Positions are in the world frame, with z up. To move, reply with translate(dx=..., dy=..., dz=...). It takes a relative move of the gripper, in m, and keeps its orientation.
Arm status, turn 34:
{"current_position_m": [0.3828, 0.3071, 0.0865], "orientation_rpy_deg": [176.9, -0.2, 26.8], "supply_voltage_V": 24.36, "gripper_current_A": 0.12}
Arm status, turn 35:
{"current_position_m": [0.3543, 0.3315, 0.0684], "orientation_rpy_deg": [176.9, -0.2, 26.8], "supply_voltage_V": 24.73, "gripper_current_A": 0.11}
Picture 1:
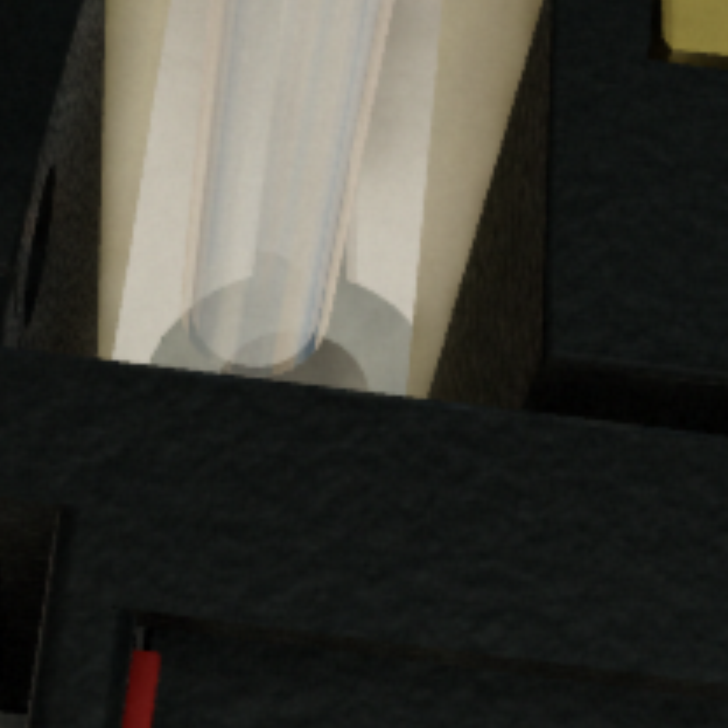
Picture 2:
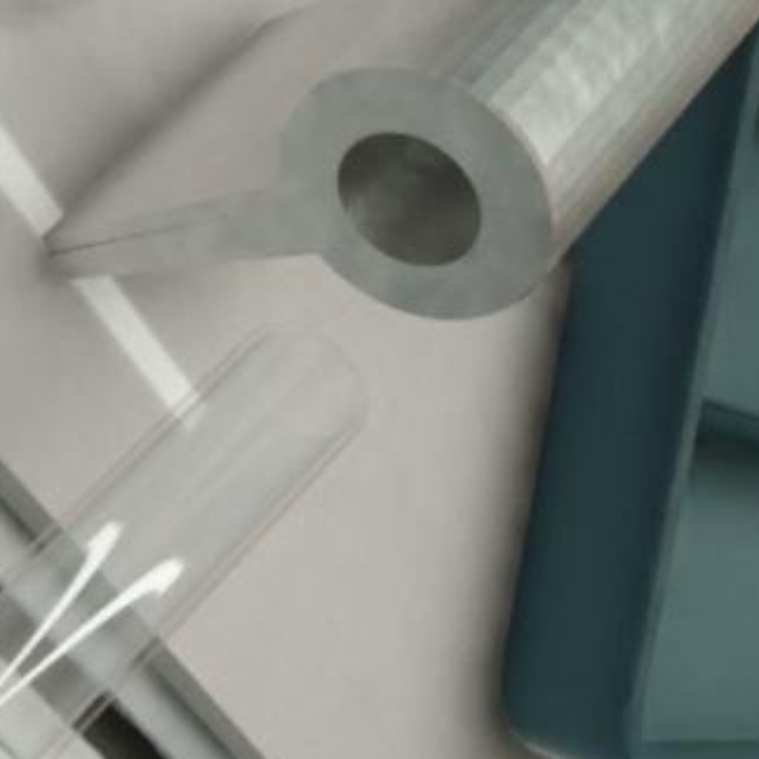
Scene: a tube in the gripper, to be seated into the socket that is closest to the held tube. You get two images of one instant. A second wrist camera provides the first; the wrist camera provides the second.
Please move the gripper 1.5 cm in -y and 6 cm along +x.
translate(dx=0.0600, dy=-0.0150, dz=0.0000)
